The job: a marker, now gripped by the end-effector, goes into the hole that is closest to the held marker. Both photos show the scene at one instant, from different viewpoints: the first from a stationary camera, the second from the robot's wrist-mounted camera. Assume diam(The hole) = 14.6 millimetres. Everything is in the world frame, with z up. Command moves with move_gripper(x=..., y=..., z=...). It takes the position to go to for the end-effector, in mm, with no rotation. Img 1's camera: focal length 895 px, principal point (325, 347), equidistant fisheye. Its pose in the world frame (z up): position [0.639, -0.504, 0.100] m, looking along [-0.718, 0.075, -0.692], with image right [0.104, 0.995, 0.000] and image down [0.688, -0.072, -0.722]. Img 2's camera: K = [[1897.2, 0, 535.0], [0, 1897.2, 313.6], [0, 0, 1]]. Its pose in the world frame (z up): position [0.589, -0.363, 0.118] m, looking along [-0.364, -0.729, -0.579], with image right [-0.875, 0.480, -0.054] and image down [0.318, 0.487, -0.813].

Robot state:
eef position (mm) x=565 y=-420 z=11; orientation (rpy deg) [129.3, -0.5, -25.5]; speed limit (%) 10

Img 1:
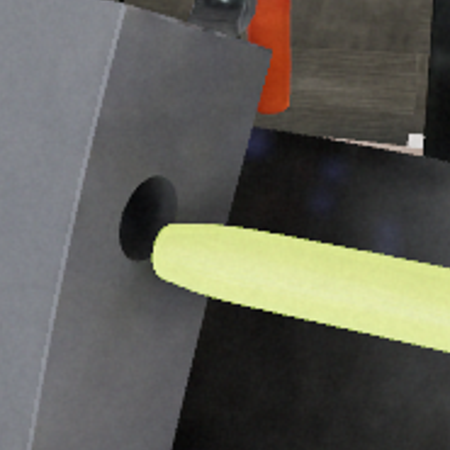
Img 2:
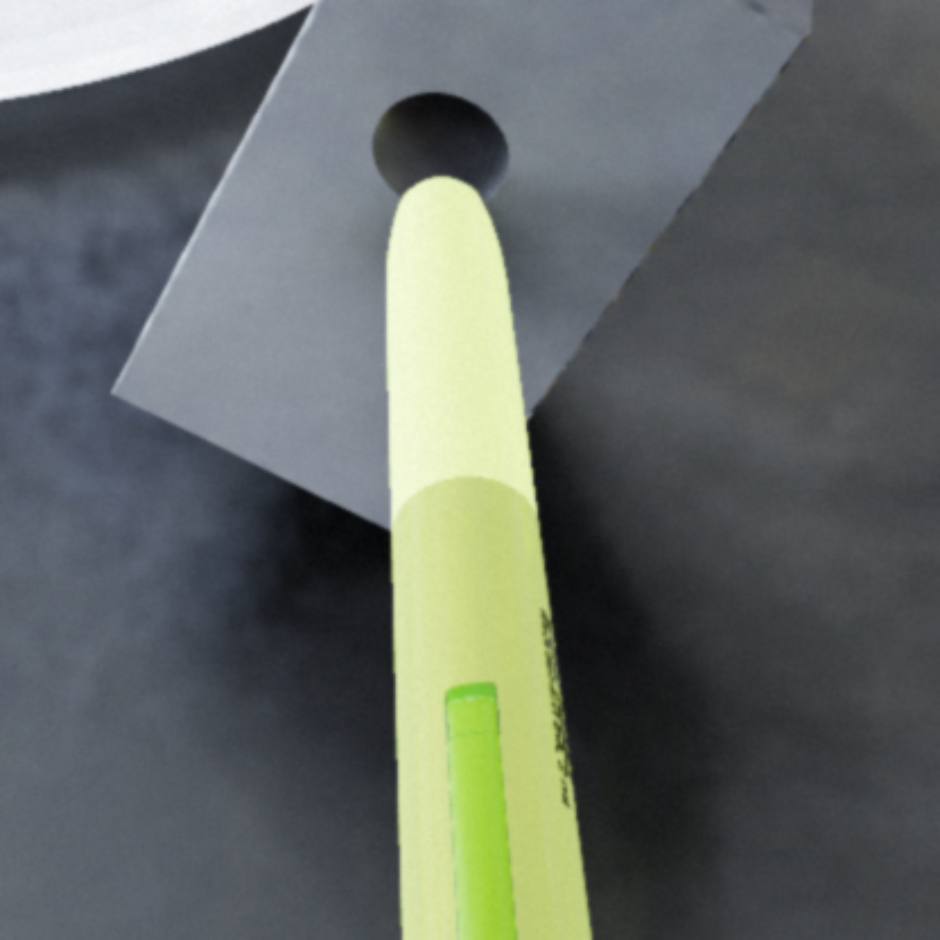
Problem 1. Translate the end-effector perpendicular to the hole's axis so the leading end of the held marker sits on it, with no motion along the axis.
move_gripper(x=565, y=-420, z=17)

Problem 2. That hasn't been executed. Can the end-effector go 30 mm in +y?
move_gripper(x=565, y=-390, z=11)

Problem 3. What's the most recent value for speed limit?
10%
